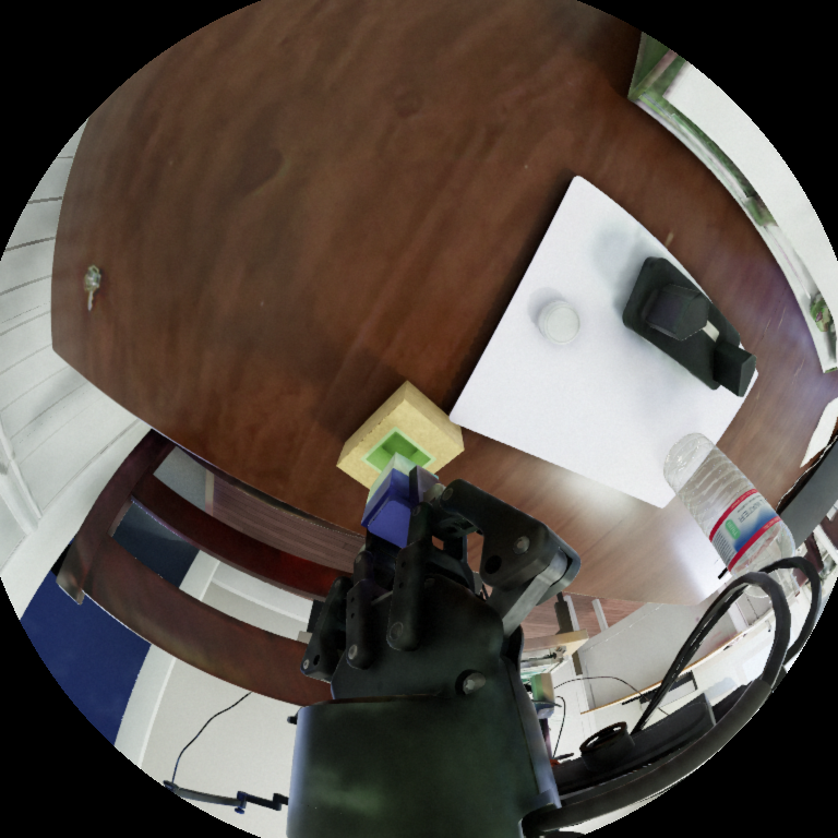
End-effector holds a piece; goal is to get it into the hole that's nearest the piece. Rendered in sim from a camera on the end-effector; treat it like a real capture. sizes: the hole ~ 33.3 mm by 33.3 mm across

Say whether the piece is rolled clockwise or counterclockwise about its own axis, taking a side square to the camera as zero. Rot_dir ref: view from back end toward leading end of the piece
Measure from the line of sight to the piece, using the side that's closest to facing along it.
Clockwise

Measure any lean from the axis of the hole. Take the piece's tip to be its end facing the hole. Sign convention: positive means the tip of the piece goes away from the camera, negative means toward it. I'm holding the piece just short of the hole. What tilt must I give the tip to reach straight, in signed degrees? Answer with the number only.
-9

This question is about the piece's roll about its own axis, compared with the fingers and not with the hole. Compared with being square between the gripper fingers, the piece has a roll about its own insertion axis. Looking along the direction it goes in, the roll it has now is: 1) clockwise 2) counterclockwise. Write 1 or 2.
2

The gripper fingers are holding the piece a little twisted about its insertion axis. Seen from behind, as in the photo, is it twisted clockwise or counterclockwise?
Counterclockwise

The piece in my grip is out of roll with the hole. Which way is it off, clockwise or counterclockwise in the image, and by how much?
Counterclockwise, by 10°.

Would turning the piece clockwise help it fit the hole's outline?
Yes.

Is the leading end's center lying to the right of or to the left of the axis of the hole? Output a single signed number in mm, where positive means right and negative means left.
6

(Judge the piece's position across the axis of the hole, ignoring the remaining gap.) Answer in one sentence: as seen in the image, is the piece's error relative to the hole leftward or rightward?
Its error is rightward.

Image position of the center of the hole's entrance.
[398, 459]

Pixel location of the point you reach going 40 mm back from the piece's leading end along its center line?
[399, 521]

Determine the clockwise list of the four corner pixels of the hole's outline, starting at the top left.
[365, 459], [395, 431], [431, 459], [400, 484]

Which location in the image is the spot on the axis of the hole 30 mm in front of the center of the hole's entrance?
[394, 488]

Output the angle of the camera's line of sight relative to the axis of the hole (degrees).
38 deg

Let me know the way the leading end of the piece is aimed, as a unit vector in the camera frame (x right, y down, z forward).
[0.01, -0.35, 0.94]

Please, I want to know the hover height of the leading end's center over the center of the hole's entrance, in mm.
24 mm

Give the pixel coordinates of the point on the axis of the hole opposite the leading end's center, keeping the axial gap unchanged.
[394, 481]
